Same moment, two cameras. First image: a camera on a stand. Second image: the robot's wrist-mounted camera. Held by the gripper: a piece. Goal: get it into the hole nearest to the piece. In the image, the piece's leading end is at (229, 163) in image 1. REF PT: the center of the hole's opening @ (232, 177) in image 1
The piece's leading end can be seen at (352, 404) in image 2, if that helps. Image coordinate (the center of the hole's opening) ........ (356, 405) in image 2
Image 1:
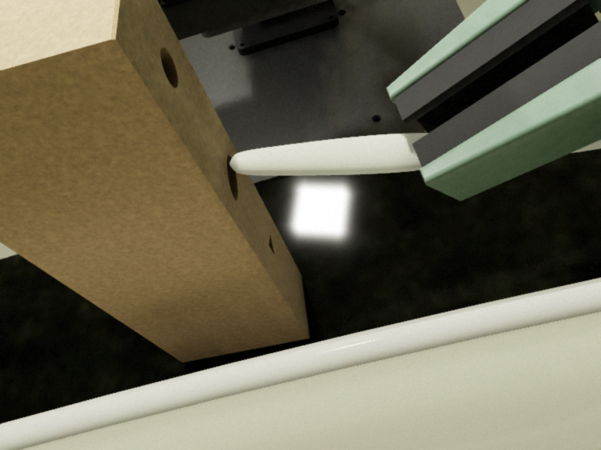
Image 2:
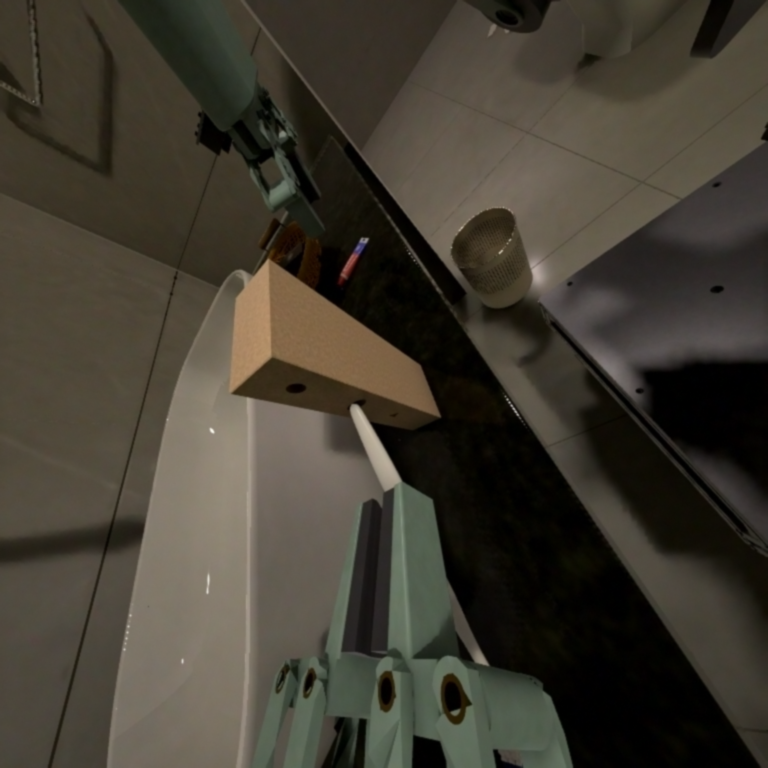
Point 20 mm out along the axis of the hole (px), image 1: (301, 160)
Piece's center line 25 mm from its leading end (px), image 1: (319, 157)
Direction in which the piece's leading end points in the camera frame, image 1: [-0.98, 0.09, -0.18]
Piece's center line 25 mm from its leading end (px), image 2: (372, 444)
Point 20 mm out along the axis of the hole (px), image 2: (363, 437)
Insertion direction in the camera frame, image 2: [-0.25, -0.85, 0.46]
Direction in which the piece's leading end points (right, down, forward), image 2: [-0.46, -0.86, 0.21]
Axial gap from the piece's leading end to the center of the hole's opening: 1 mm
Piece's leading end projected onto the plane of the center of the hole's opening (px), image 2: (352, 402)
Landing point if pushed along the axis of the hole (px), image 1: (226, 164)
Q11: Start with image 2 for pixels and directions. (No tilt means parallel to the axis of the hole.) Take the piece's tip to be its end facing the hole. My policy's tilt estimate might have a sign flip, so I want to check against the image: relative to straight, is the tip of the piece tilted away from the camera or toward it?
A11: The tip is tilted toward the camera.
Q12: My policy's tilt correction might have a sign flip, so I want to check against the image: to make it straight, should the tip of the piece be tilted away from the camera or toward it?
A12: The tip should be tilted away from the camera.
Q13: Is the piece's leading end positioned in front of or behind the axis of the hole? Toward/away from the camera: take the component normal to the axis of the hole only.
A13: In front
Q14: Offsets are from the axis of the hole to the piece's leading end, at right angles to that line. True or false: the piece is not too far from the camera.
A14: True
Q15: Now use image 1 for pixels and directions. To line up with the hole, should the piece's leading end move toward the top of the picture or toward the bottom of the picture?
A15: Down
